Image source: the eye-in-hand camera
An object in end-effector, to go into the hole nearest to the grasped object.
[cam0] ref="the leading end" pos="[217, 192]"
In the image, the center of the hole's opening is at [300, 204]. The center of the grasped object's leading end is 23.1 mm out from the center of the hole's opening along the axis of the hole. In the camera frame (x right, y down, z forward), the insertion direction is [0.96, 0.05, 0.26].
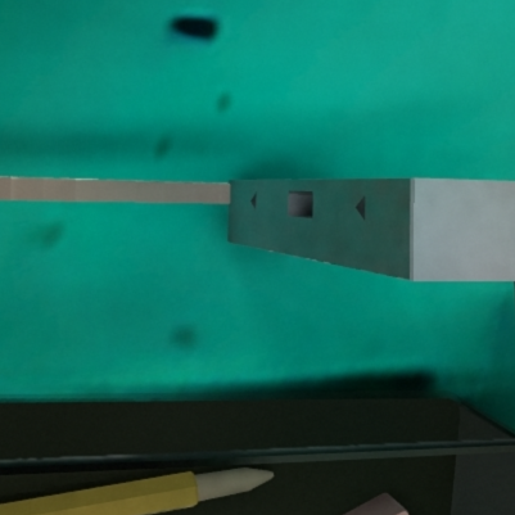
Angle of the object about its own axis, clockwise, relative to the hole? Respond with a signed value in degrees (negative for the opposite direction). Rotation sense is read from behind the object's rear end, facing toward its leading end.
0.0
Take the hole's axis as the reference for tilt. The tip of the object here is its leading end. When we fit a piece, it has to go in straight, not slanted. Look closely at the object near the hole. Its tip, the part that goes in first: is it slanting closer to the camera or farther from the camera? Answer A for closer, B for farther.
B
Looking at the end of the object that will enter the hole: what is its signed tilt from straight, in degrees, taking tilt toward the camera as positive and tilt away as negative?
-13.1°
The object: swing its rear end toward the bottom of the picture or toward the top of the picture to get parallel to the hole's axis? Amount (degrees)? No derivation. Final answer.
up, 0.3°
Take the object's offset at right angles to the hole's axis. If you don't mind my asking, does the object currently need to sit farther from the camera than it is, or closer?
farther
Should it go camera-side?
No.
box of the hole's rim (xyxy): [287, 190, 313, 218]
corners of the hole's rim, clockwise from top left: [288, 190], [313, 191], [312, 218], [287, 215]
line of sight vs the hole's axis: 68.3°
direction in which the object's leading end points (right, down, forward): [0.88, 0.06, 0.47]
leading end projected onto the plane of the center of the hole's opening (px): [304, 195]
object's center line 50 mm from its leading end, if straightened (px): [12, 187]
